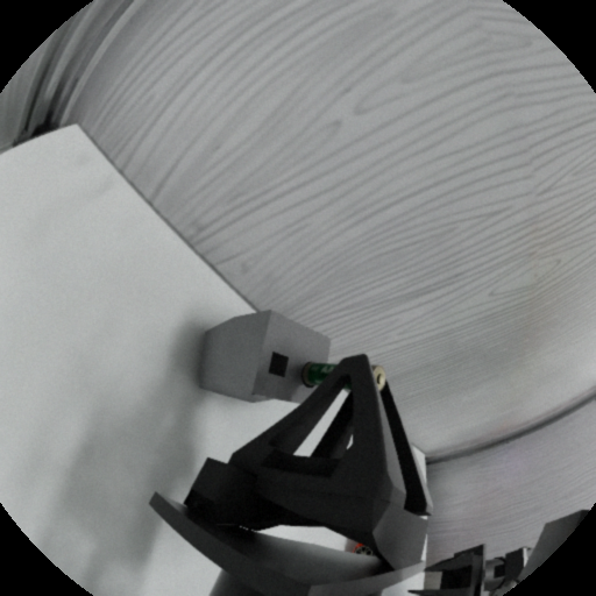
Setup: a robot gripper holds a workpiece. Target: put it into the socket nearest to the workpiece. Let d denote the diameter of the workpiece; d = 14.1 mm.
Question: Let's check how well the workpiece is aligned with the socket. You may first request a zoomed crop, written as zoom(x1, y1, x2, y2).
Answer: zoom(250, 300, 370, 420)
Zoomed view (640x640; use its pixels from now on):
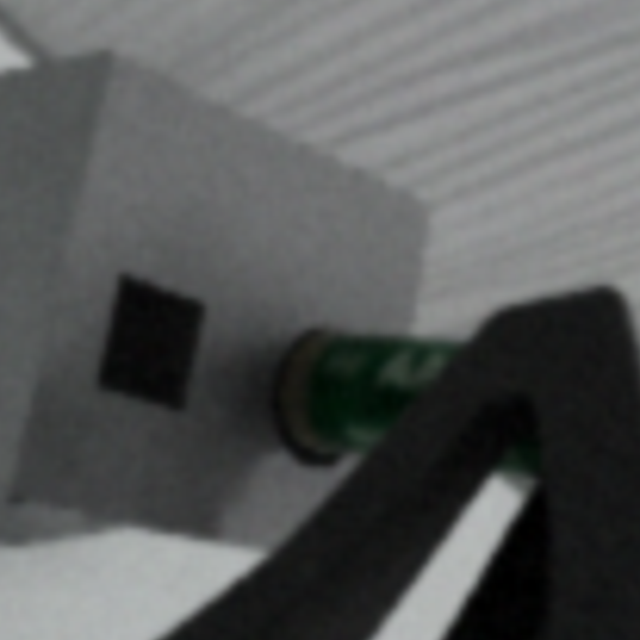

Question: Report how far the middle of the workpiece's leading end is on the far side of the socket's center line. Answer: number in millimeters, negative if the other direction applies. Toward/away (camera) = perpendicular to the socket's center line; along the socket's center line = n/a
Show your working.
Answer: Leading end at [320, 390], socket at [324, 397]
Gap along the axis ≈ 4.7 mm
Pushed straight in, it lands at [292, 388]
Its miss has a component of 32.7 px towards the camera
Scale that way ≈ 5.77 px/mm
Offset = 32.7 / 5.77 = 5.7 mm
Final answer: -5.7
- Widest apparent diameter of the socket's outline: 142 px
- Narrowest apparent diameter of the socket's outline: 99 px
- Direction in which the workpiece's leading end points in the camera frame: [-0.66, 0.14, 0.74]
